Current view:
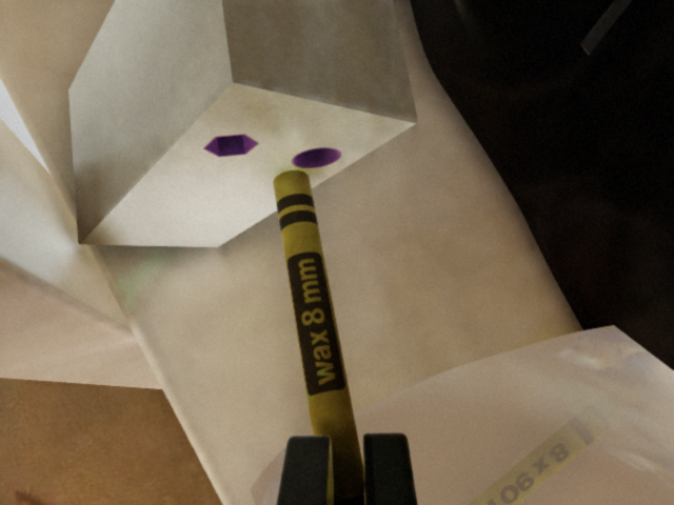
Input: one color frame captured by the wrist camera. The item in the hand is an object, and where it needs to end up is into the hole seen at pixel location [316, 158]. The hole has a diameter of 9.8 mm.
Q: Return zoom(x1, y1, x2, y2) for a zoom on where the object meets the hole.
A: zoom(160, 70, 400, 310)
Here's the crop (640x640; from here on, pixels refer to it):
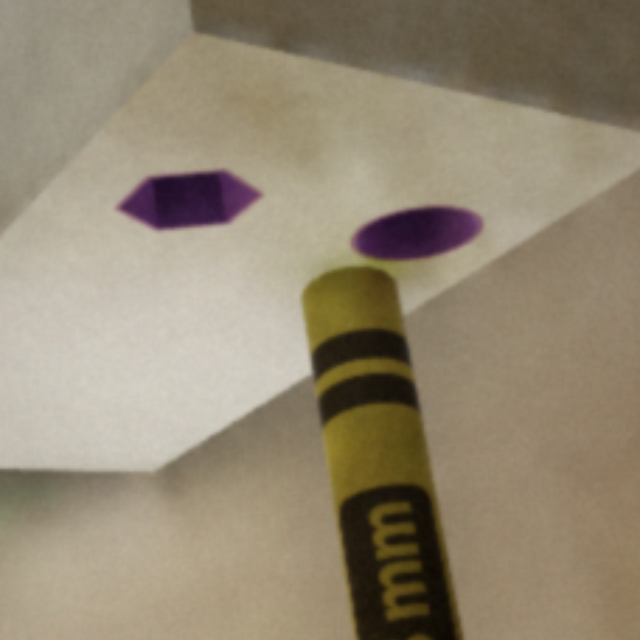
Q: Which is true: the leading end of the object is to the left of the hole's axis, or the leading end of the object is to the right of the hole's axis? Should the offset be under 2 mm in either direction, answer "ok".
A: Left
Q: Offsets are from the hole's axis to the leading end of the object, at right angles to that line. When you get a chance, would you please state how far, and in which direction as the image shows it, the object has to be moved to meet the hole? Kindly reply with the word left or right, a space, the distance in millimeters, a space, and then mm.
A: right 6 mm
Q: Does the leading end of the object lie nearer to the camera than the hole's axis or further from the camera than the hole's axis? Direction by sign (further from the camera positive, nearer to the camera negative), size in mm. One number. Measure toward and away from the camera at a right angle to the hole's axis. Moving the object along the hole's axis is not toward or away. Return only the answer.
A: 7
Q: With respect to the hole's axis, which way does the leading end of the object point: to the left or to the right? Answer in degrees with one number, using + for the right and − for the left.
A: -1.2
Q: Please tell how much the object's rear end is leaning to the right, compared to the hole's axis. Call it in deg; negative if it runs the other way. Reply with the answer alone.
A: 1.2
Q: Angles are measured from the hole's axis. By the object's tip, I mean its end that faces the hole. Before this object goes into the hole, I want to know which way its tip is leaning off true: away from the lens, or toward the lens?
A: Away from the lens
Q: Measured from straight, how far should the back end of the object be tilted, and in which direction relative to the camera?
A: 9.8°, away from the camera
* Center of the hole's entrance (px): (417, 234)
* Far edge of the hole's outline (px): (419, 257)
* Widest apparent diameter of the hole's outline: 124 px
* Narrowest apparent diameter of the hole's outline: 48 px
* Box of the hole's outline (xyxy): [355, 208, 478, 259]
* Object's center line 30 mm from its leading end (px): (407, 629)
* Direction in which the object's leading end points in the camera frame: [-0.18, -0.91, 0.38]
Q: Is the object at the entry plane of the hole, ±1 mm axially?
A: Yes
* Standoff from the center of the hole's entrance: 1 mm
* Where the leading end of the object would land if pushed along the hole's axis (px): (347, 280)
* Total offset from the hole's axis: 10 mm
